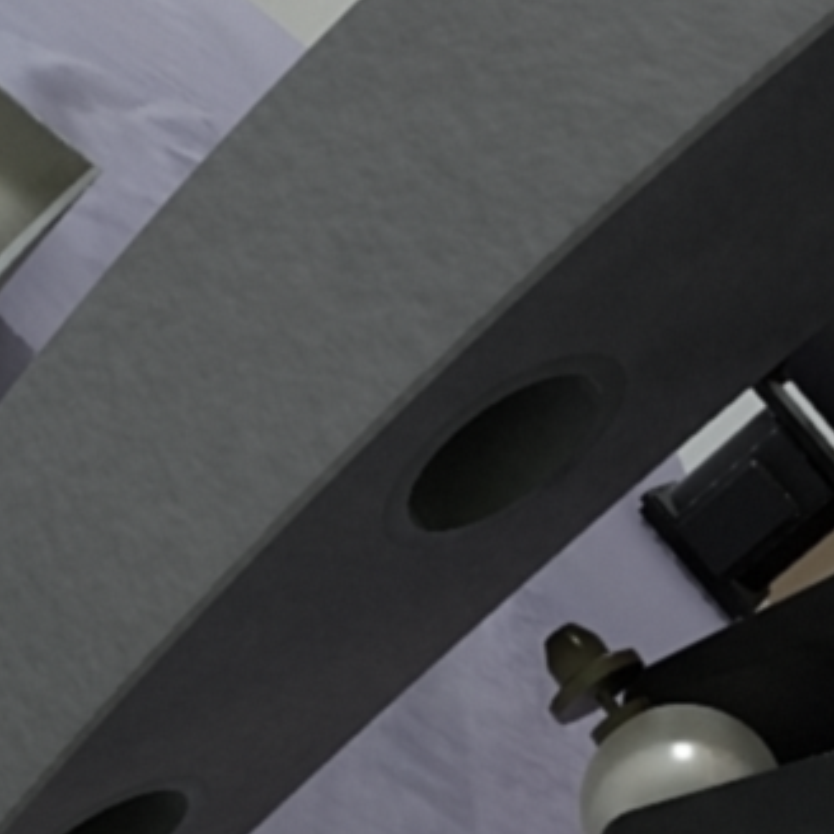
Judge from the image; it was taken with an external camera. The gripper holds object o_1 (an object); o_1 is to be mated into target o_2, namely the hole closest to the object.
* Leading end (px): (557,631)
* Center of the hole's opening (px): (507,455)
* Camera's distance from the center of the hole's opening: 8.6 cm
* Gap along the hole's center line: 11.0 mm
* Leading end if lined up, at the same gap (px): (603,585)
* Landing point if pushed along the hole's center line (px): (465,503)
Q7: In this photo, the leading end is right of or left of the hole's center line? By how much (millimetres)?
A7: 4.1 mm left
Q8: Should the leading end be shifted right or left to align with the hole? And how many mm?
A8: 4.1 mm right
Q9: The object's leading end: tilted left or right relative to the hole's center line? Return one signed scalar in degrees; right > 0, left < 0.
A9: 0.4
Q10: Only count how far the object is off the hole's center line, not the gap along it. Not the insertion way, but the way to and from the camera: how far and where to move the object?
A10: 2.4 mm closer to the camera
